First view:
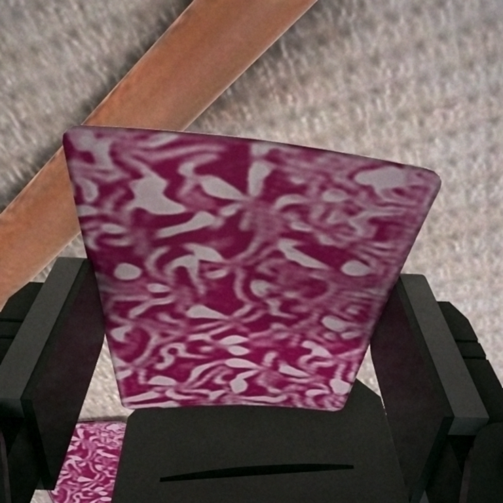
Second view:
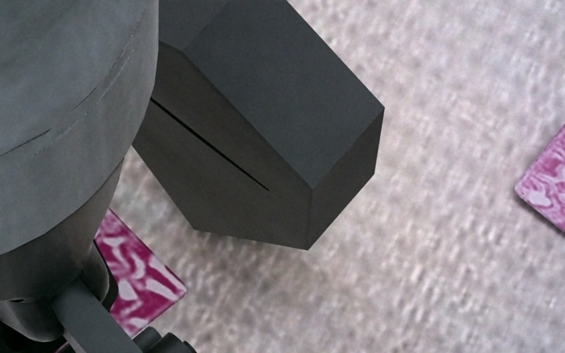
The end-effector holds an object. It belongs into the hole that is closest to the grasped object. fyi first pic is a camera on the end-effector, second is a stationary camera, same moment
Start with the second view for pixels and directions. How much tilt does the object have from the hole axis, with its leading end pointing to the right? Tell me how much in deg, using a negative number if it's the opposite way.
+10
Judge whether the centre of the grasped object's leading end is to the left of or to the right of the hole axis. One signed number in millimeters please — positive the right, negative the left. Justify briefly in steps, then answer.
Leading end at [119, 214], hole at [186, 126]
Gap along the axis ≈ 31.6 mm
Pushed straight in, it lands at [195, 130]
Its miss has a component of 9.0 px to the right
Scale that way ≈ 3.66 px/mm
Offset = 9.0 / 3.66 = 2.5 mm
So: +2.5
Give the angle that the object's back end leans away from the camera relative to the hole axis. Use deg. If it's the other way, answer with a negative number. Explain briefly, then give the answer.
If it were straight, the object would be seen about 78° from end-on
It's seen about 66° from end-on
Its back end leans 78 - 66 = 12° nearer to the camera, so its leading end points further from the camera
So: -12
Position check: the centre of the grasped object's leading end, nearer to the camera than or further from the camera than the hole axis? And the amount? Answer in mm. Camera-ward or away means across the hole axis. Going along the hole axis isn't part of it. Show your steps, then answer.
The second view: leading end at [119, 214], hole at [186, 126]
The first view: leading end at [234, 408], hole at [256, 470]
Let g be the gap along the axis, d the offset away from the second view's camera, and s the offset to the right in the second view
s ≈ 2.5 mm
In the second view it looks 29.4 mm out along the axis: 0.96 g + 0.26 d = 29.4
In the first view it looks 16.1 mm out along the axis: 0.58 g + 0.77 d + 0.28 s = 16.1
Solving: g = 31.7 mm, d = -3.9 mm
So: nearer, 3.9 mm
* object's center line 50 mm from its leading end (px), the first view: [241, 291]
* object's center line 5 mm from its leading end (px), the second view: [105, 224]
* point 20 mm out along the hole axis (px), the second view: [138, 179]
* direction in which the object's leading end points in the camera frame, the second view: [0.70, -0.53, 0.48]
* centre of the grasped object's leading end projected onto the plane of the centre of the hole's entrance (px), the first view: [245, 480]
